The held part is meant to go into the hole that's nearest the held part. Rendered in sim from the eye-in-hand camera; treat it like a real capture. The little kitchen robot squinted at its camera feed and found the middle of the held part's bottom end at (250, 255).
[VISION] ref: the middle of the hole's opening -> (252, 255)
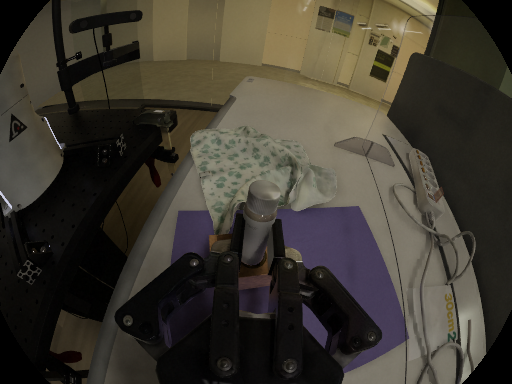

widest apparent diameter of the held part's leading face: 25 px
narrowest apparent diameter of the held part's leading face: 21 px
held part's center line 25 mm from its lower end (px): (254, 238)
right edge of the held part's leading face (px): (262, 258)
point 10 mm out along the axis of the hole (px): (253, 251)

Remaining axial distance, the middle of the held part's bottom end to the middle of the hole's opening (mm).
Can't tell exactly at this size: probably 13 to 34 mm. A closer look would help.
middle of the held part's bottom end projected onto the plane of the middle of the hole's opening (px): (248, 262)

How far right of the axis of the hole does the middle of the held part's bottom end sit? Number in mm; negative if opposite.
-2.1

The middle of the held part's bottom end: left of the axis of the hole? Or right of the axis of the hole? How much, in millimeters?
2.1 mm left

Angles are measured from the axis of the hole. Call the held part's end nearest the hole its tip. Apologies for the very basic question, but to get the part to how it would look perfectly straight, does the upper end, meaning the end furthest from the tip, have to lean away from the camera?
No

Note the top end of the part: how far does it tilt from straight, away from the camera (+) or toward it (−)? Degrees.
9°

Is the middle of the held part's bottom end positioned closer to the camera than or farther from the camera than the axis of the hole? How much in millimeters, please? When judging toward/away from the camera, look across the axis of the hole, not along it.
8.8 mm closer

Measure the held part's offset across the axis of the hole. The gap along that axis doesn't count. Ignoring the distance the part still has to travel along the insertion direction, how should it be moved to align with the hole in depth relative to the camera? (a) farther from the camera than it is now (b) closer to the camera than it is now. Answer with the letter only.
a
